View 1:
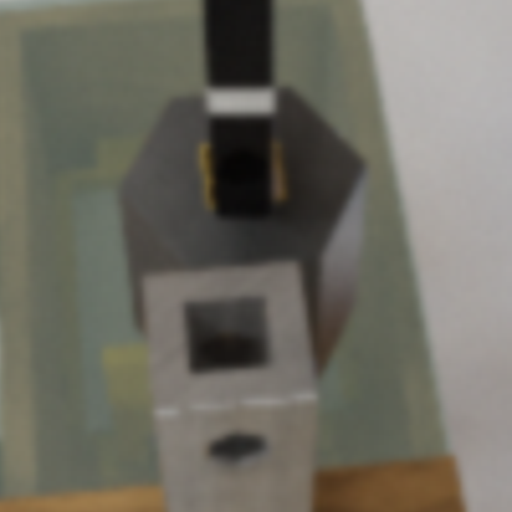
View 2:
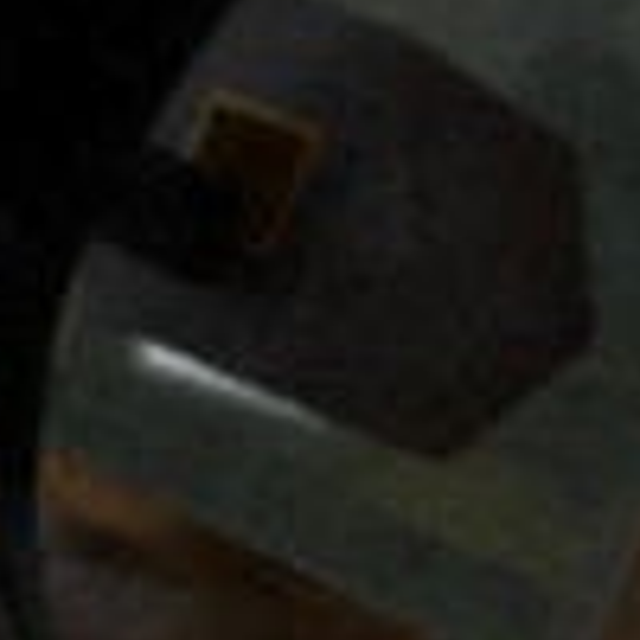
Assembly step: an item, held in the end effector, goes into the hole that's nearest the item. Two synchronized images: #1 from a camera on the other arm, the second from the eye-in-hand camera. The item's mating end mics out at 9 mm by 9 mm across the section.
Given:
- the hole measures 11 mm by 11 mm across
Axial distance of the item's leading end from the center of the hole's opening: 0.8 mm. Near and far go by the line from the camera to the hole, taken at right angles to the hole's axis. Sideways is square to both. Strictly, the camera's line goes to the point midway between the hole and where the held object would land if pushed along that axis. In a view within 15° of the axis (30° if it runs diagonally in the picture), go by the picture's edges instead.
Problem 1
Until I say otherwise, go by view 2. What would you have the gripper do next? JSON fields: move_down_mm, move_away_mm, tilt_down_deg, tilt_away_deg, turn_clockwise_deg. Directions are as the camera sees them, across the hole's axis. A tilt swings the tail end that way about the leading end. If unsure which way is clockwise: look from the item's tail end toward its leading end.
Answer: {"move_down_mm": -5.9, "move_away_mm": -0.2, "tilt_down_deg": 1, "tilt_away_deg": 0, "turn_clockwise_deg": -6}
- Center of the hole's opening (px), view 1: (243, 172)
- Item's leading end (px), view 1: (244, 200)
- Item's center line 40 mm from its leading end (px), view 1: (239, 19)
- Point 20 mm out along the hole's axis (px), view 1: (241, 89)
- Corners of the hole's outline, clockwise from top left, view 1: (204, 148), (273, 141), (283, 197), (211, 204)
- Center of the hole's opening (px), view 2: (240, 173)
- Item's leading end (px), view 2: (204, 230)
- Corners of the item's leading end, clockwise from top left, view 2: (194, 172), (261, 211), (215, 290), (149, 250)
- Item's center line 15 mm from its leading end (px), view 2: (121, 188)
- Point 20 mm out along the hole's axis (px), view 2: (129, 114)
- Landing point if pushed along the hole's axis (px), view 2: (209, 233)
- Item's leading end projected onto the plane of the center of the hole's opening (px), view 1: (244, 203)
